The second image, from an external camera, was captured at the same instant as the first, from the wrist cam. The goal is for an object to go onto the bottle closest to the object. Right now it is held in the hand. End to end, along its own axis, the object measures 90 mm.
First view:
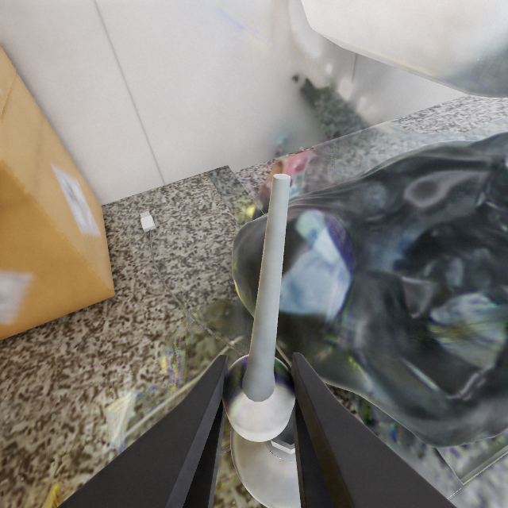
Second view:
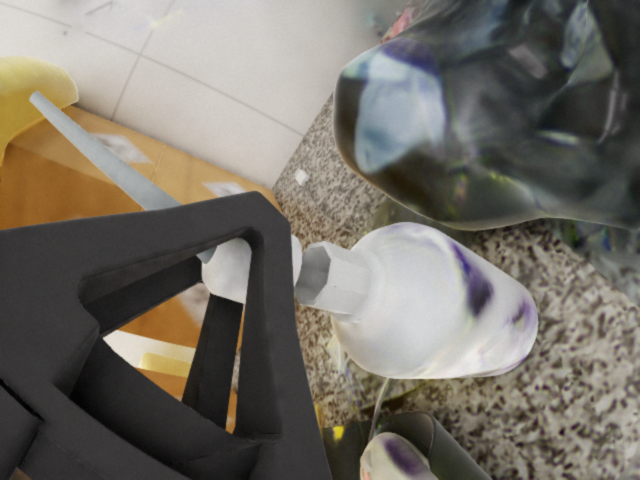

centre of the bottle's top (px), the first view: (288, 418)
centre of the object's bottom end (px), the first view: (258, 403)
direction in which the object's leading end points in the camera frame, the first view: [0.01, 0.66, 0.75]
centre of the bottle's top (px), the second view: (311, 273)
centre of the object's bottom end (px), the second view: (276, 271)
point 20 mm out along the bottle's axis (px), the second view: (250, 253)
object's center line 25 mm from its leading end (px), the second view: (204, 243)
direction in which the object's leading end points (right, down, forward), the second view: [0.74, 0.35, 0.57]
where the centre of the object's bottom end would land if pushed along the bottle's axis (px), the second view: (289, 275)
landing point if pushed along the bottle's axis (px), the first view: (259, 406)
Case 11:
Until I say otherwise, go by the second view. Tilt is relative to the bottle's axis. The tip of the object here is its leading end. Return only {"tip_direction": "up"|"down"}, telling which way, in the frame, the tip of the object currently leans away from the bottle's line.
{"tip_direction": "down"}
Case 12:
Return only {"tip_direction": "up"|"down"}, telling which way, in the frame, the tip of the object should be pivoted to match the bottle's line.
{"tip_direction": "up"}
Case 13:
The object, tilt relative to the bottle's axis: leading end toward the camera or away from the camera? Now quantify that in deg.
away, 3°
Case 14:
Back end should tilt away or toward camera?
away
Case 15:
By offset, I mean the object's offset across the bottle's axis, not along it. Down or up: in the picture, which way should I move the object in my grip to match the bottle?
up
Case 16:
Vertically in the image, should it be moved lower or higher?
Higher
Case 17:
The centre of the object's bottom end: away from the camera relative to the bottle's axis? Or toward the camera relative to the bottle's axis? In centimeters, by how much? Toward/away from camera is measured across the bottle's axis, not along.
away, 1.18 cm
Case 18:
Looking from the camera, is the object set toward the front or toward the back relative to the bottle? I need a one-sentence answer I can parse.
It is set toward the back.
